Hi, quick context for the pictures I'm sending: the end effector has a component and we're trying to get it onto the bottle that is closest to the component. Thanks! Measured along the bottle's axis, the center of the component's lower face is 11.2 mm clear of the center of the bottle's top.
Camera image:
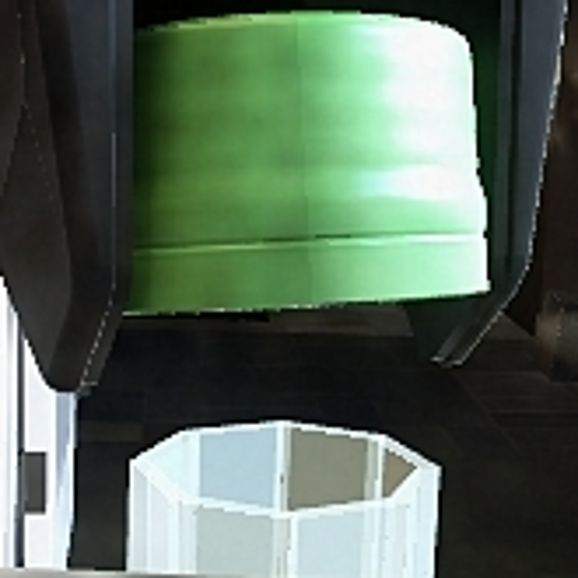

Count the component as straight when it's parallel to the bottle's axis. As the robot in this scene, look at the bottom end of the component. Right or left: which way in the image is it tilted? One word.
right
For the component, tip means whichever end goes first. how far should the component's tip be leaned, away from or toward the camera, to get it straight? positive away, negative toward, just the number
+9°
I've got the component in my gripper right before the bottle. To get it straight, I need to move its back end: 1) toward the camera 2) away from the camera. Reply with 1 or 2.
1
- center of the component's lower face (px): (292, 301)
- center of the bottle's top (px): (287, 464)
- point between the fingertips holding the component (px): (317, 330)
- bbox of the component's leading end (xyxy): [92, 290, 486, 314]
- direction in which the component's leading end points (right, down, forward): [0.05, 1.00, 0.02]
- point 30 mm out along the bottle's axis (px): (306, 8)
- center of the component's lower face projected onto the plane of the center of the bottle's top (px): (285, 465)
